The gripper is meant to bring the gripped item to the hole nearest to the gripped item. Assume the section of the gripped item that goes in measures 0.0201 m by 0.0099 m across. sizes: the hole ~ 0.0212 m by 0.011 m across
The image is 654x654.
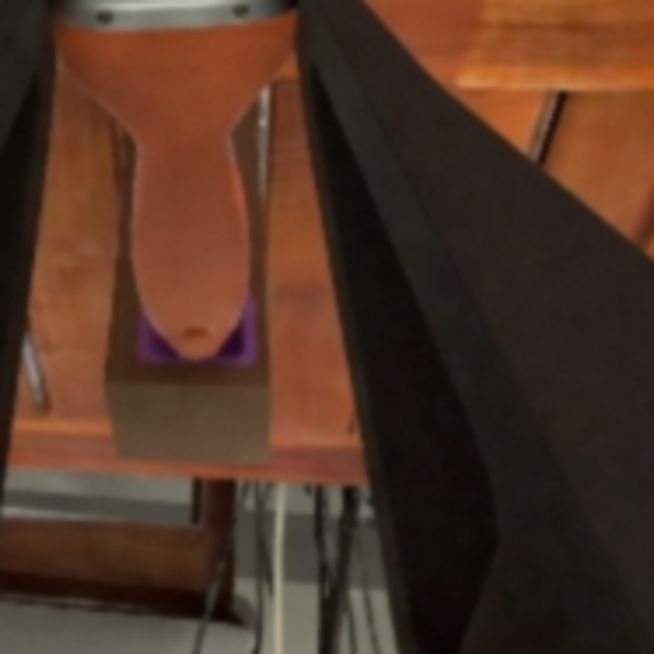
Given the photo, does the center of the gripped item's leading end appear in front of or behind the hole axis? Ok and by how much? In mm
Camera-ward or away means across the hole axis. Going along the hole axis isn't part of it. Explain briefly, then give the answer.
Leading end at (197, 338), hole at (197, 325)
Gap along the axis ≈ 1.6 mm
Pushed straight in, it lands at (197, 342)
Its miss has a component of 17.3 px toward the viewer
Scale that way ≈ 5.57 px/mm
Offset = 17.3 / 5.57 = 3.1 mm
=> In front, 3.1 mm
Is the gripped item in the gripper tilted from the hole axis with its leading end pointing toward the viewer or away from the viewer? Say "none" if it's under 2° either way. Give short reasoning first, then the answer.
Leading end at (197, 338)
50 mm back along its center line: (189, 225)
If it were straight, that would be at (189, 205)
The difference has a component of 19.3 px toward the viewer
At about 5.81 px/mm, that's 19.3 / 5.81 = 3.3 mm
Its tail end leans asin(3.3 / 50) = 4° that way, so its leading end points away from the viewer
=> Away
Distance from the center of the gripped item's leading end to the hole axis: 3.1 mm
